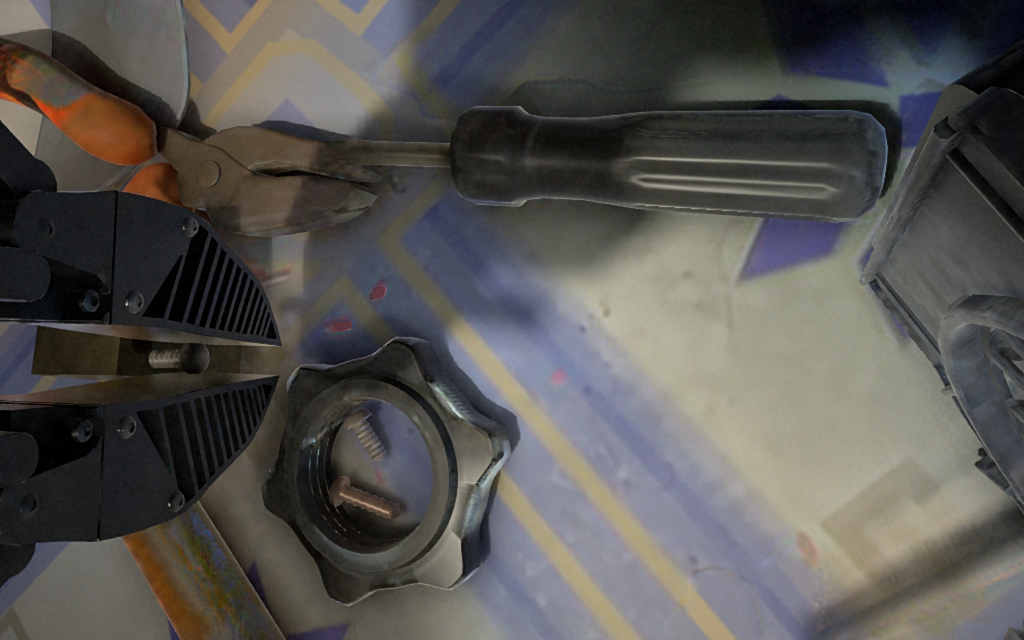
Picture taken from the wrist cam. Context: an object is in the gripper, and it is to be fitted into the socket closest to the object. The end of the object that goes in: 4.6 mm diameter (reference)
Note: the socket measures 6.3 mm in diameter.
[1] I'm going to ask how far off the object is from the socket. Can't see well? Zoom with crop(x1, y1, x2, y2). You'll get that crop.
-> crop(100, 290, 210, 400)
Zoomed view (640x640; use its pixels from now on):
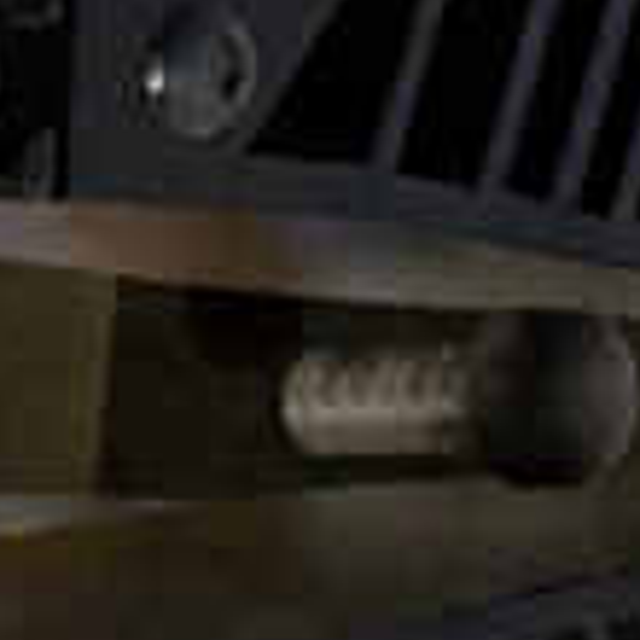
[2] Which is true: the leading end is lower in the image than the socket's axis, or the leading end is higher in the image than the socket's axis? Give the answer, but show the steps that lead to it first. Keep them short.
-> Leading end at (291, 402), socket at (247, 304)
Gap along the axis ≈ 2.4 mm
Pushed straight in, it lands at (248, 403)
Its miss has a component of 98.5 px down in the image
Scale that way ≈ 23.3 px/mm
Offset = 98.5 / 23.3 = 4.2 mm
=> Lower
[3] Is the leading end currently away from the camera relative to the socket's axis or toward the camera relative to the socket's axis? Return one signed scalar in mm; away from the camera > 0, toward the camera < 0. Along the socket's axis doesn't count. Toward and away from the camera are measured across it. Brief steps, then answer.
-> Leading end at (291, 402), socket at (247, 304)
Gap along the axis ≈ 2.4 mm
Pushed straight in, it lands at (248, 403)
Its miss has a component of 2.6 px away from the camera
Scale that way ≈ 19.1 px/mm
Offset = 2.6 / 19.1 = 0.1 mm
=> +0.1
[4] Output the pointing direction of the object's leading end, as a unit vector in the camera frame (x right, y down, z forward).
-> [-0.94, 0.04, 0.35]
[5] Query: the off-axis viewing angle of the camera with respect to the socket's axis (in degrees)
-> 43 degrees
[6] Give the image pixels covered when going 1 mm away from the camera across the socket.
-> 19.1
